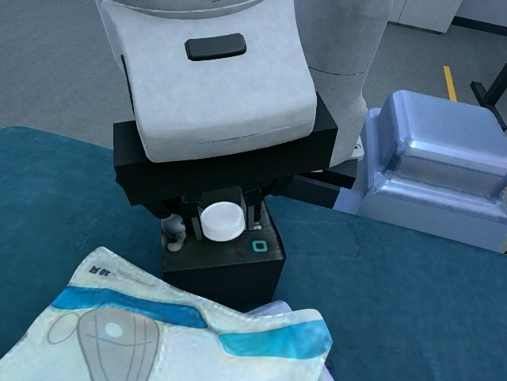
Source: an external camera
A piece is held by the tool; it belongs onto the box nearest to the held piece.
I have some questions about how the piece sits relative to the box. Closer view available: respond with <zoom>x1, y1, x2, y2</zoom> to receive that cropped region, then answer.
<zoom>150, 70, 430, 350</zoom>
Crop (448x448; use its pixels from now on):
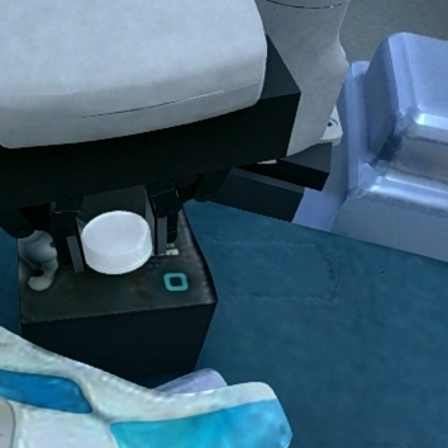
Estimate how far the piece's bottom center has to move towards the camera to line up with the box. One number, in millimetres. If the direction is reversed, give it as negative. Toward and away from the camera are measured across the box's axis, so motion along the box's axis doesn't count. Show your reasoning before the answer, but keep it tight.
Bottom at [118, 249], box at [111, 241]
Gap along the axis ≈ 10.0 mm
Pushed straight on, it lands at [116, 260]
Its miss has a component of 18.2 px towards the camera
Scale that way ≈ 1.34 px/mm
Offset = 18.2 / 1.34 = 13.6 mm
Answer: -13.6
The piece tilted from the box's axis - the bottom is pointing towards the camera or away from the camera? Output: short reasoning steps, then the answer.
Bottom at [118, 249]
10 mm back along its center line: [116, 235]
If it were straight, that would be at [119, 237]
The difference has a component of 1.7 px away from the camera
At about 1.38 px/mm, that's 1.7 / 1.38 = 1.2 mm
Its rear end leans asin(1.2 / 10) = 7° that way, so its bottom points towards the camera
Answer: towards
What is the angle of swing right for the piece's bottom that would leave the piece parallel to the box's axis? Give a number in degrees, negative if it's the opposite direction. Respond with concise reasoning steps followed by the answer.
Bottom at [118, 249]
10 mm back along its center line: [116, 235]
If it were straight, that would be at [119, 237]
The difference has a component of 3.7 px left
At about 1.81 px/mm, that's 3.7 / 1.81 = 2.0 mm
Its rear end leans asin(2.0 / 10) = 12° that way, so its bottom points right
Answer: -12
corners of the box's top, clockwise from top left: [13, 185], [180, 178], [221, 304], [19, 325]
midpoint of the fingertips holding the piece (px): [117, 243]
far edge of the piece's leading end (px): [121, 226]
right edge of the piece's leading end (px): [152, 247]
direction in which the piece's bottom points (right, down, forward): [0.06, 0.79, 0.61]
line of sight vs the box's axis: 40°
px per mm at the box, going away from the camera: 1.3
